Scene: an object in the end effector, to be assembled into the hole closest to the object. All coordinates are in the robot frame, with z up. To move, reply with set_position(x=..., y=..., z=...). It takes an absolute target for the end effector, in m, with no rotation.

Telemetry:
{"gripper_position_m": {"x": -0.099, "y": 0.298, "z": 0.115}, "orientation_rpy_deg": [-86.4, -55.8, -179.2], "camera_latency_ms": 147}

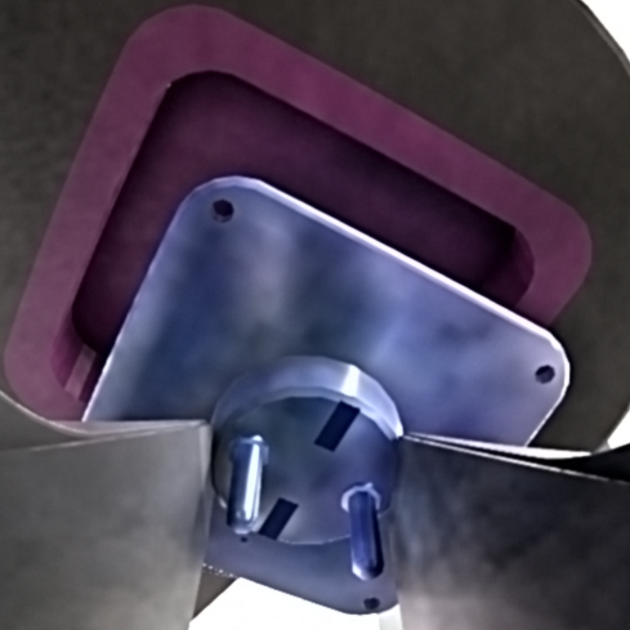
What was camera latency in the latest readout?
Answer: 147 ms
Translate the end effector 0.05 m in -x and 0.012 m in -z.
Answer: set_position(x=-0.149, y=0.298, z=0.103)
